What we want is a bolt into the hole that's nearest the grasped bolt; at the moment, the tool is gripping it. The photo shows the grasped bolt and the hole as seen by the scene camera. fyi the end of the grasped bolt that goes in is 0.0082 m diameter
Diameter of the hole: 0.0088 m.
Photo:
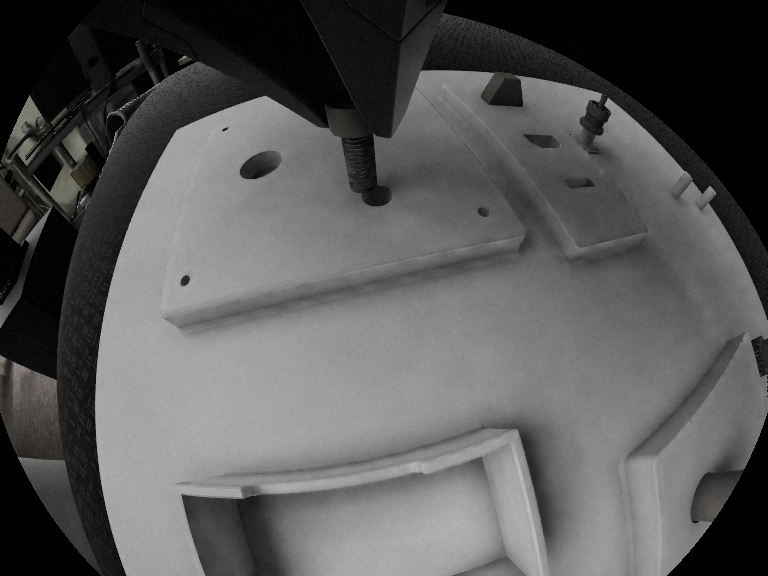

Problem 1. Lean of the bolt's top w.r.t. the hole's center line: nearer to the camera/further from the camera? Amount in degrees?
0.9 degrees nearer

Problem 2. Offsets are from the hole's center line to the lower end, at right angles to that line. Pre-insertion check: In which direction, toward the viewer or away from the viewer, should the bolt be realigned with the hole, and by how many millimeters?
Toward the viewer, 2.6 mm

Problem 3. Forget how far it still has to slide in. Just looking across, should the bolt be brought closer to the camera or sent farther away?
closer

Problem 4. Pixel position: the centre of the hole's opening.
(377, 195)

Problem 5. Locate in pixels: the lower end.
(363, 184)

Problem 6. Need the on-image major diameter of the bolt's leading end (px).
28

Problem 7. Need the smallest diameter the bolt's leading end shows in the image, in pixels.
18

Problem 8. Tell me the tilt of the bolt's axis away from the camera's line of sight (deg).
48.2

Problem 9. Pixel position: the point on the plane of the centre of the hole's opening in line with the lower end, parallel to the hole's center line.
(364, 190)

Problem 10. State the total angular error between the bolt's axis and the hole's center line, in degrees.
1.3
